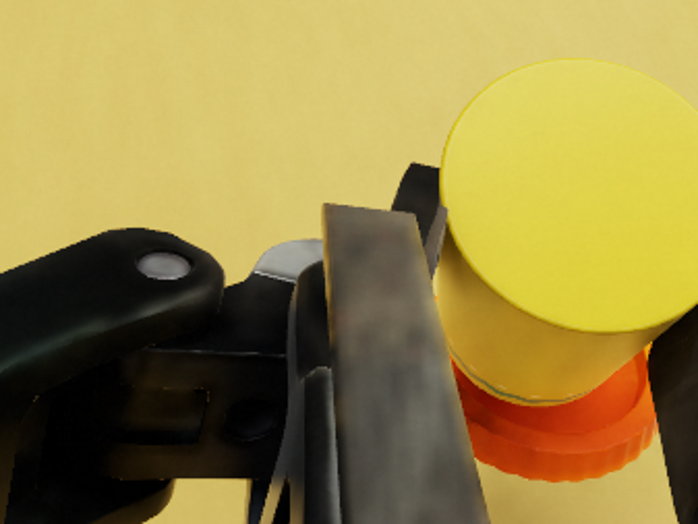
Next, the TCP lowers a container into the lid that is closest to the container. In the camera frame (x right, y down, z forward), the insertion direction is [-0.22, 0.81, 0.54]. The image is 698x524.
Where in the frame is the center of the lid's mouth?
(547, 347)
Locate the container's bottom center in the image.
(534, 310)
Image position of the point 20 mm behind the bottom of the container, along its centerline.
(555, 266)
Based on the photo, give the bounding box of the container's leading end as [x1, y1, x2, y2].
[436, 221, 629, 408]
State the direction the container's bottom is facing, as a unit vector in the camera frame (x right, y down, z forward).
[-0.18, 0.50, 0.85]
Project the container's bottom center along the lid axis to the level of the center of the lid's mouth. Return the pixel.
(518, 363)
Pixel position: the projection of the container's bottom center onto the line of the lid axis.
(564, 294)
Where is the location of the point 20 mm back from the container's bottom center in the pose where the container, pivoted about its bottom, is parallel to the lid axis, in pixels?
(560, 224)
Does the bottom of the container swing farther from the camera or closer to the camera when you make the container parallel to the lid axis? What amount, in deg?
24.8° closer
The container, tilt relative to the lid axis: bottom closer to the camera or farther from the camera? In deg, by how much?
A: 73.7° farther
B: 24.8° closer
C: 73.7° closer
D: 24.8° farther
D
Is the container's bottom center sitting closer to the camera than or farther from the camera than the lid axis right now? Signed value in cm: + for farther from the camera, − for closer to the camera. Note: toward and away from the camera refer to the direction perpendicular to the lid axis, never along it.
-0.62
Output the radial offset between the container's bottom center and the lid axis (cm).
0.75
